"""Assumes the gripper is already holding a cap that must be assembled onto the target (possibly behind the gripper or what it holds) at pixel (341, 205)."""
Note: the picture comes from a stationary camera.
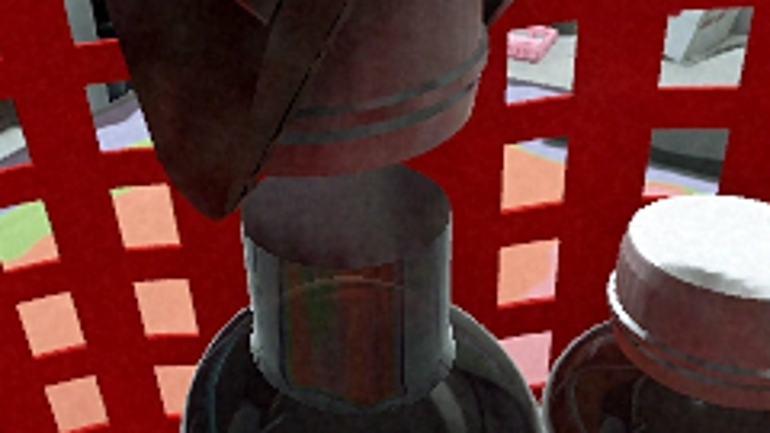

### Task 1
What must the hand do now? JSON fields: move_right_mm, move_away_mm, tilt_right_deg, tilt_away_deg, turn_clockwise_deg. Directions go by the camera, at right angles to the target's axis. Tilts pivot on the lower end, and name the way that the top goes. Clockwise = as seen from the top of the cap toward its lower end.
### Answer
{"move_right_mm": 2.0, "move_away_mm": 1.3, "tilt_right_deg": 0, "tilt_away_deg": 1, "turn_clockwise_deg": 0}
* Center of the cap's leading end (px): (314, 103)
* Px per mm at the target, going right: 10.2
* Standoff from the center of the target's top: 12.2 mm
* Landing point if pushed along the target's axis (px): (322, 213)
